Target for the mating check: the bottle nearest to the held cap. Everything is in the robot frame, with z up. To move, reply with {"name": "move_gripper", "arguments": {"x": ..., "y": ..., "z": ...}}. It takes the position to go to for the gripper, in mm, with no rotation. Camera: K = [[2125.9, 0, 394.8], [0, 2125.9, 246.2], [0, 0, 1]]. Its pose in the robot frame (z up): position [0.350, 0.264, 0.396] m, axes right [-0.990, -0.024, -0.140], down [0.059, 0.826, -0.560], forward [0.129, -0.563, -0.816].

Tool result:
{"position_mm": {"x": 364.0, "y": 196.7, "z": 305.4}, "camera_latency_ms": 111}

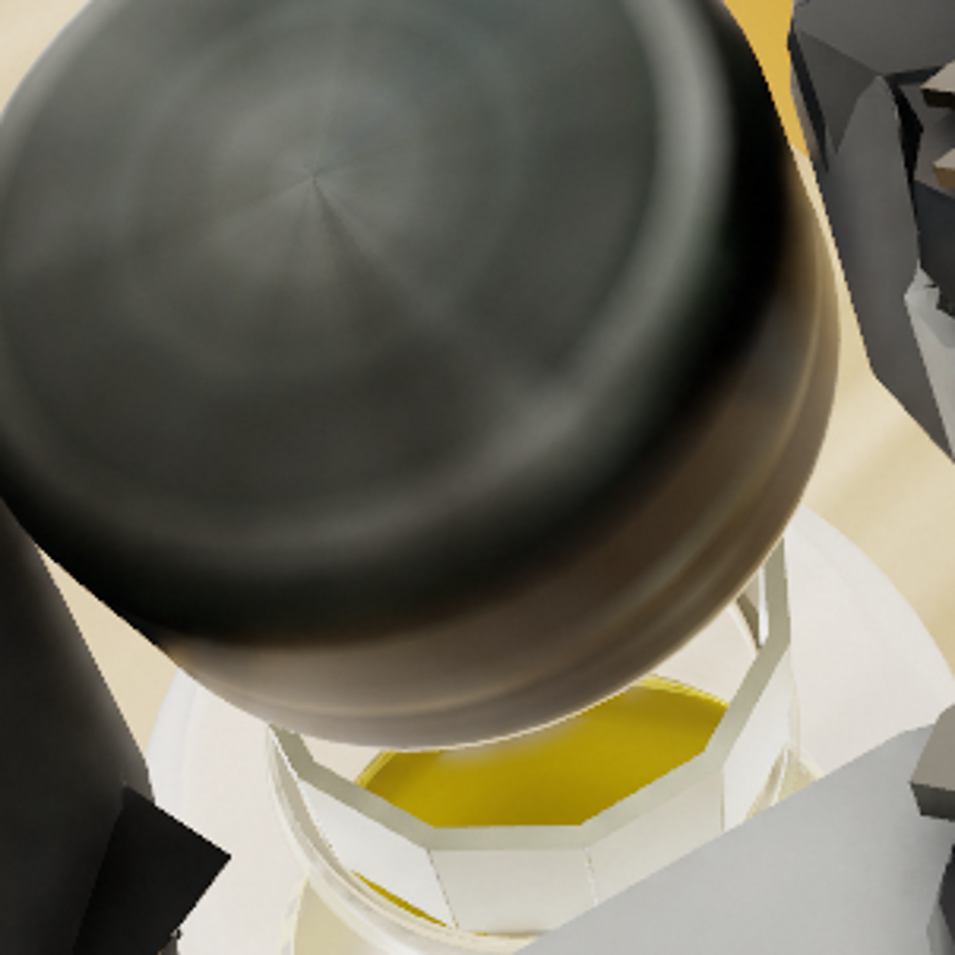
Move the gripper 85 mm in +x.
{"name": "move_gripper", "arguments": {"x": 449.0, "y": 196.7, "z": 305.4}}
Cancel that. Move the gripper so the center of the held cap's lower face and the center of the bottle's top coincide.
{"name": "move_gripper", "arguments": {"x": 363.4, "y": 196.5, "z": 279.3}}
